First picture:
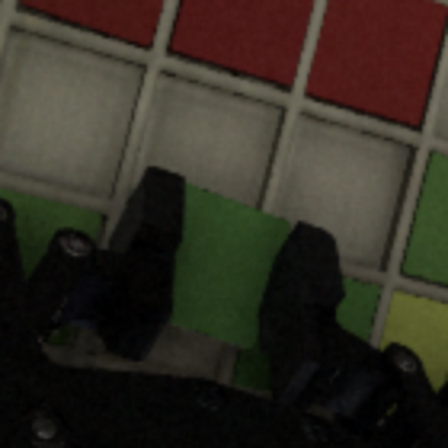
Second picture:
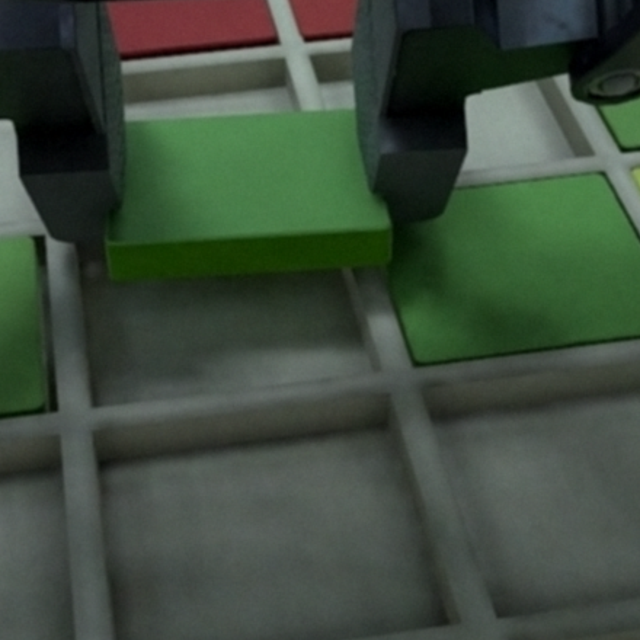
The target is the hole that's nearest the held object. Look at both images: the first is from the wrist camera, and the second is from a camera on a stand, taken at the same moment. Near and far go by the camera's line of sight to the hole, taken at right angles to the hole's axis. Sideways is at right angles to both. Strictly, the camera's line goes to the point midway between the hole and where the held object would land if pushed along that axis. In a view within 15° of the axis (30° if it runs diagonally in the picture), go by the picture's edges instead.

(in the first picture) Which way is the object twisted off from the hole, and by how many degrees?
Clockwise, 5°
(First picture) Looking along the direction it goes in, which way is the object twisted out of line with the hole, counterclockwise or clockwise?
It's twisted 5° clockwise out of line.
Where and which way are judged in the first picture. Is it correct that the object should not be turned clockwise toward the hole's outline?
Yes
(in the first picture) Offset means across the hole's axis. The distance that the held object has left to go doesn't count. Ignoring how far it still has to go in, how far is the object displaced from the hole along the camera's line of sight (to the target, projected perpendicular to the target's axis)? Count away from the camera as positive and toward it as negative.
+1.9 mm
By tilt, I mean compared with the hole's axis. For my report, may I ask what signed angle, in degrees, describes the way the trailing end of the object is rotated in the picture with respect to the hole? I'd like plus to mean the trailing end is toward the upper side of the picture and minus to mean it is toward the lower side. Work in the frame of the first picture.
+7°
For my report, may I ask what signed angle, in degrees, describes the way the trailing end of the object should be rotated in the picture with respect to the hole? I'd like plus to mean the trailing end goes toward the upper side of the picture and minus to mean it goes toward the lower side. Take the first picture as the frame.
-7°
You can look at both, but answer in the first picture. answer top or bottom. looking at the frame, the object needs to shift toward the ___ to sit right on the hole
bottom
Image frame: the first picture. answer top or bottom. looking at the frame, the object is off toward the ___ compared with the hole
top
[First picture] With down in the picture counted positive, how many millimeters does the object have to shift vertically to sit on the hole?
9.7 mm
